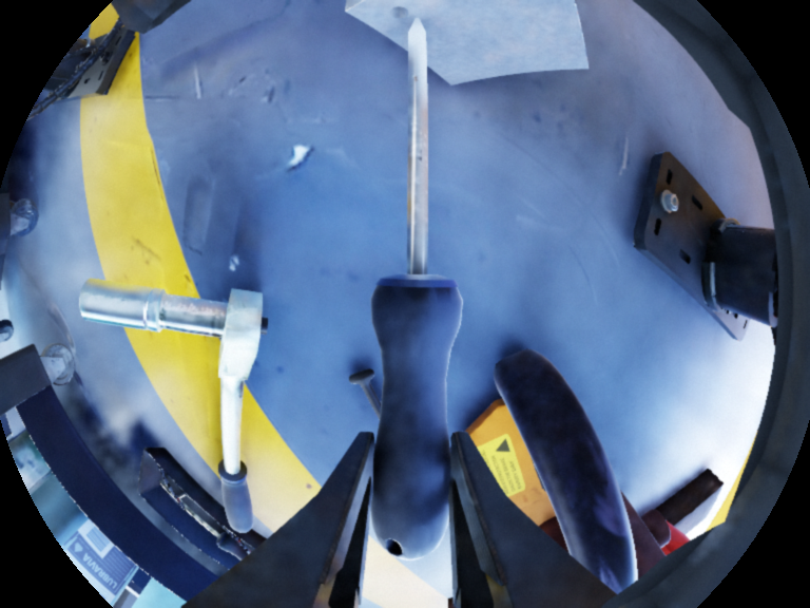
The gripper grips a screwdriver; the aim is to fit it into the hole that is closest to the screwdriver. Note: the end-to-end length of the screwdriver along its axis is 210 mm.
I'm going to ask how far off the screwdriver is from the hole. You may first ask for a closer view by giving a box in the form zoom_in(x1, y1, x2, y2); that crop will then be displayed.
zoom_in(360, 0, 470, 110)
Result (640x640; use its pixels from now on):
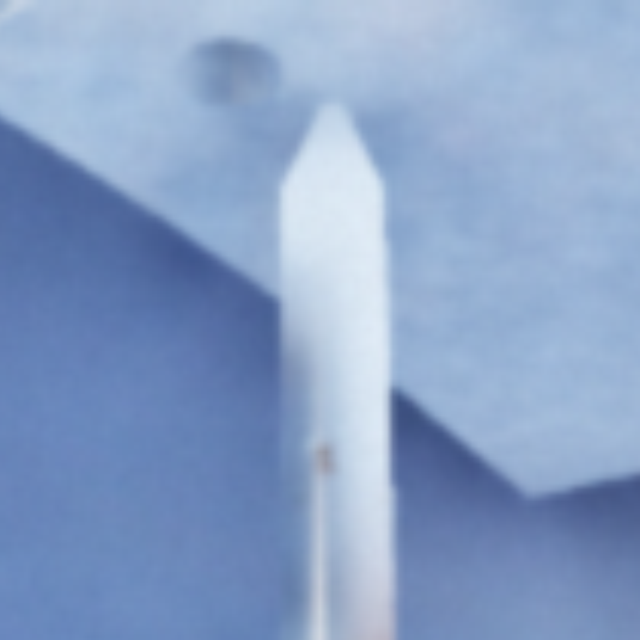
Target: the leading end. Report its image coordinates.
(331,110)
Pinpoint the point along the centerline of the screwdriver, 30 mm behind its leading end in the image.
(334,443)
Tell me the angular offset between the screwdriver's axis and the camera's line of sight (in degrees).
41 degrees
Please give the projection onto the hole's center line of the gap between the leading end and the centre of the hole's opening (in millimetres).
0.4 mm
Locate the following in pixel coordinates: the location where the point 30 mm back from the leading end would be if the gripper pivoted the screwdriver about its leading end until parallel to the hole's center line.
(335,473)
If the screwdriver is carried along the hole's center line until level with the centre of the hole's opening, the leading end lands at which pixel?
(331,106)
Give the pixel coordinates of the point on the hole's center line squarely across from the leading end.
(227,77)
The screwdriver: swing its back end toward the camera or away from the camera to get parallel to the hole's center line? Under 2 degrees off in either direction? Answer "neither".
Away
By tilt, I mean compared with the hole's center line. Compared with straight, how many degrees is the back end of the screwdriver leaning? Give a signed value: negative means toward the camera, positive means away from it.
-6°
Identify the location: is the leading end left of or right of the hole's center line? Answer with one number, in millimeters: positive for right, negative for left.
6.3
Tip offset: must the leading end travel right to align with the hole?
No
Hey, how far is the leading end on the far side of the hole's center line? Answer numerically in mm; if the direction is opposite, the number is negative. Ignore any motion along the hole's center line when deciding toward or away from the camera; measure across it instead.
3.4
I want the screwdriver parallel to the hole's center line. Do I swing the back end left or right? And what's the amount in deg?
0 degrees
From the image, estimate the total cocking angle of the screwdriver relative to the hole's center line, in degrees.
6 degrees
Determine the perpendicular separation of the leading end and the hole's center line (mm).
7.2 mm
